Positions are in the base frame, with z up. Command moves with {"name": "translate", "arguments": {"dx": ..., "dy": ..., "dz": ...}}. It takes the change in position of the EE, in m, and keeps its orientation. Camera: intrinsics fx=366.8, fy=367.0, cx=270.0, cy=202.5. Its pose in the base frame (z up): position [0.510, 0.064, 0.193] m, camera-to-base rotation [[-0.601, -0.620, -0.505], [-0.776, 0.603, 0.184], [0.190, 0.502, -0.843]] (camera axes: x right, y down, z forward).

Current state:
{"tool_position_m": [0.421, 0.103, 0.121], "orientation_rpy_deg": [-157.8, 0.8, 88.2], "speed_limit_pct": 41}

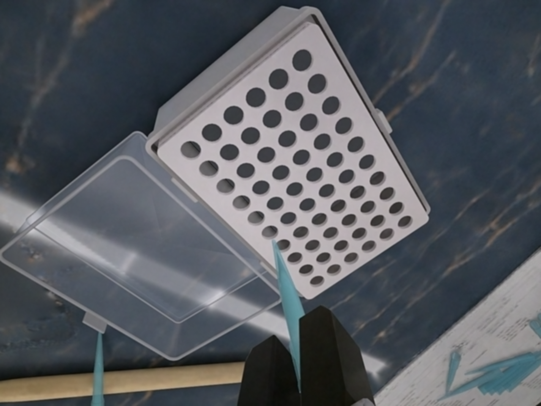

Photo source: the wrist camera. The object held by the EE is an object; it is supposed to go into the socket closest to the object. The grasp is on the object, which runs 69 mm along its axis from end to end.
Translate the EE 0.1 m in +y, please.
{"name": "translate", "arguments": {"dx": 0.000, "dy": 0.100, "dz": 0.000}}
